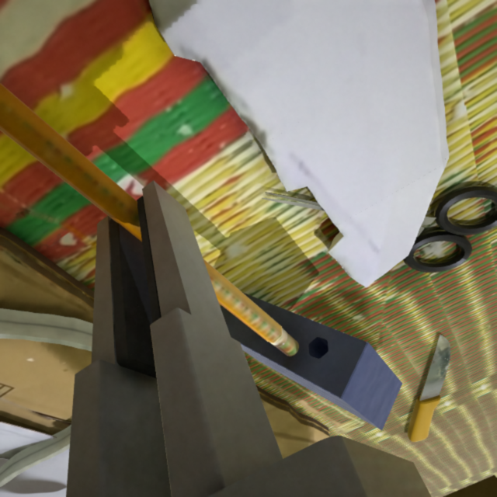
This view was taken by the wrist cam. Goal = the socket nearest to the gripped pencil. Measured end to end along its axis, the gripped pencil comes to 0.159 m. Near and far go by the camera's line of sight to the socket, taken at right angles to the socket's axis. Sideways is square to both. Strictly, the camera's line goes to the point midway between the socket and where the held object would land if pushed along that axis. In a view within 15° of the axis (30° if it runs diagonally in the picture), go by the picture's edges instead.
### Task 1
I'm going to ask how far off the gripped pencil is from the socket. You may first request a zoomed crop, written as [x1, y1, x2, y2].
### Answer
[250, 290, 360, 400]
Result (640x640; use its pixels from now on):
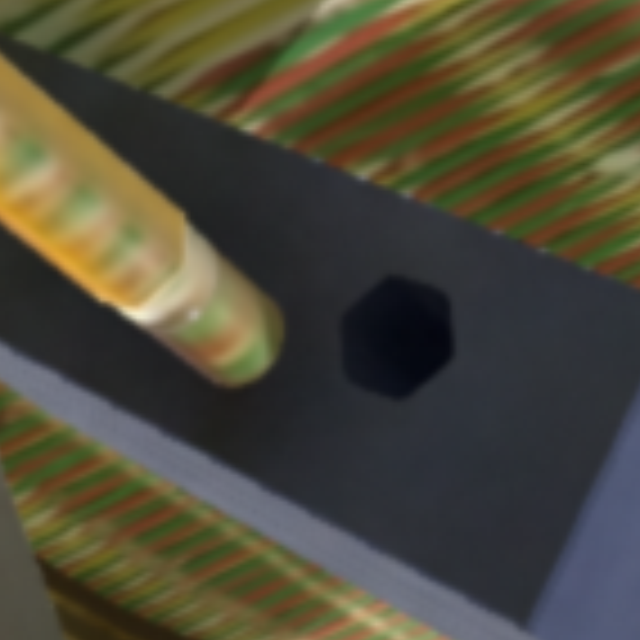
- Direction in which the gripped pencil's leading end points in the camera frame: [0.58, 0.57, 0.58]
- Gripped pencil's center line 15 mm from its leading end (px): (131, 248)
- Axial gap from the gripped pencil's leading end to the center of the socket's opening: 3.5 mm
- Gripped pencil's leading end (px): (248, 345)

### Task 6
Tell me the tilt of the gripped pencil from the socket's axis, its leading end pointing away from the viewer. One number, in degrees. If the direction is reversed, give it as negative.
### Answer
-6

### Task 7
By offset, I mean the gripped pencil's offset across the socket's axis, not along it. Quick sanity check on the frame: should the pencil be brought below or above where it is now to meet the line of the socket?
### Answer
Above

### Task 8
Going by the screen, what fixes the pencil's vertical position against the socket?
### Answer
Bring it higher
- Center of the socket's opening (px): (396, 336)
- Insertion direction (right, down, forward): [0.52, 0.54, 0.66]
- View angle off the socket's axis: 32°

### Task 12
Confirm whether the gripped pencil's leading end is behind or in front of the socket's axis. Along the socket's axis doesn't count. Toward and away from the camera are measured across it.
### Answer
Behind
